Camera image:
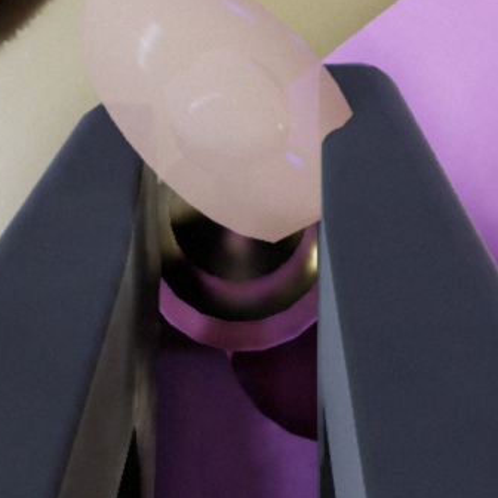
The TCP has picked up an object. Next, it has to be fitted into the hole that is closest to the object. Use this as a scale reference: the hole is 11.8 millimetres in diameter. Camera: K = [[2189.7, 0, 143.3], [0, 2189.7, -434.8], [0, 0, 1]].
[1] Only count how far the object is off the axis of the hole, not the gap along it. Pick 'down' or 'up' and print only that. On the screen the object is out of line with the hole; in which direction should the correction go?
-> down
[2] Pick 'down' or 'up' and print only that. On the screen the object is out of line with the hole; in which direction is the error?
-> up
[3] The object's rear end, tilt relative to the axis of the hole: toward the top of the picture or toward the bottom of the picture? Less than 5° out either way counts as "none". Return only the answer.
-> none
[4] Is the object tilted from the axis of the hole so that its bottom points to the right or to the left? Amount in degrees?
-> 0.0°
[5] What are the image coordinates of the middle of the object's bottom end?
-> (241, 243)
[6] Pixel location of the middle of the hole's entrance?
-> (336, 324)
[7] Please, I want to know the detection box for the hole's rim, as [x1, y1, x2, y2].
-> [223, 211, 449, 443]
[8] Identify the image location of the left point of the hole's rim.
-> (222, 326)
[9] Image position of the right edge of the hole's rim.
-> (451, 322)
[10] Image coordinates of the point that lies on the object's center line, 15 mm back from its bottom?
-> (233, 161)
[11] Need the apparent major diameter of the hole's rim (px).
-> 236
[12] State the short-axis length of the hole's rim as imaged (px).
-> 224
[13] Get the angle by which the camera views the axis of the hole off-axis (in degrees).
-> 13.7
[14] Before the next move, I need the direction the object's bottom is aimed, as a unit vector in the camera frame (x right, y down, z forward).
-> [0.06, 0.52, 0.85]
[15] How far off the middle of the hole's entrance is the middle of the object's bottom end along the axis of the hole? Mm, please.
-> Unclear when looking along the axis: roughly 0 to 11 mm. A side view would settle it.
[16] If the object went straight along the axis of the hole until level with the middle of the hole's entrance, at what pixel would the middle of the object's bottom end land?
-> (241, 245)
